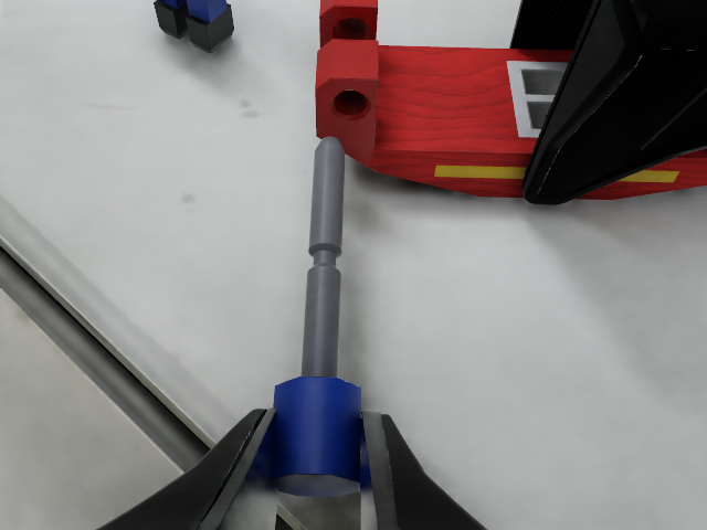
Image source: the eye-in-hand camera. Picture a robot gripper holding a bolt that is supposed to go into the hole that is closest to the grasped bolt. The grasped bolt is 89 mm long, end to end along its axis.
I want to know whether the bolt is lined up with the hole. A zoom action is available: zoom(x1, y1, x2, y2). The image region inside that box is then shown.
zoom(130, 0, 430, 300)
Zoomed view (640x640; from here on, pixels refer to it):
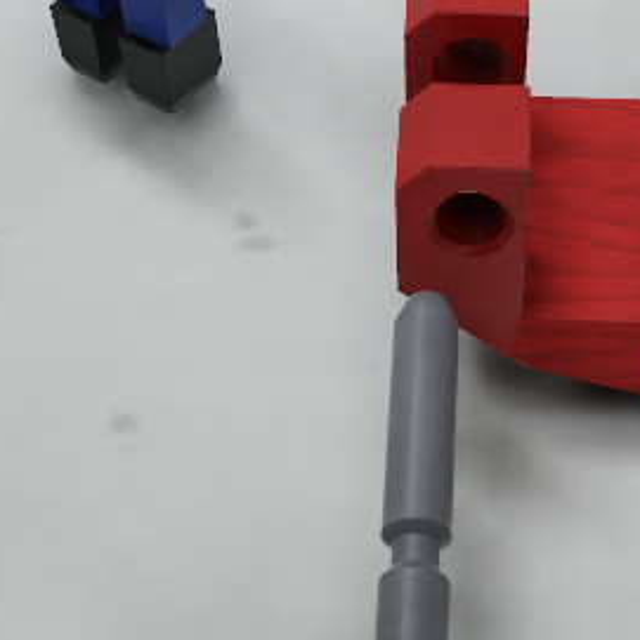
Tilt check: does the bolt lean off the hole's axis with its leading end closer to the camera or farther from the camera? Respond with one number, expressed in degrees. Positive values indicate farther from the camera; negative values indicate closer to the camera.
-2
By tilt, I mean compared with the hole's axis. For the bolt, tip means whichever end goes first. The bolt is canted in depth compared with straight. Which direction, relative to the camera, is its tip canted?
Toward the camera
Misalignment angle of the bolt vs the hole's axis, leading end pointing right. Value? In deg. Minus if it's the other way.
1
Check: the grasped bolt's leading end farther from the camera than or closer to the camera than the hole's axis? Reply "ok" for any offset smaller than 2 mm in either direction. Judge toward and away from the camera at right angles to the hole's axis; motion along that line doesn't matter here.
farther
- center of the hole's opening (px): [472, 69]
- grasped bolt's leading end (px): [427, 302]
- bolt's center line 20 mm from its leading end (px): [421, 434]
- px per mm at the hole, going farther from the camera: 6.2
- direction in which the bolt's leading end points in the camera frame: [0.02, -0.86, 0.51]
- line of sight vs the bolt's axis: 49 degrees
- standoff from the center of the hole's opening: 35 mm
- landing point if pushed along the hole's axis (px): [434, 111]
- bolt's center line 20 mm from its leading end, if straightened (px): [422, 431]
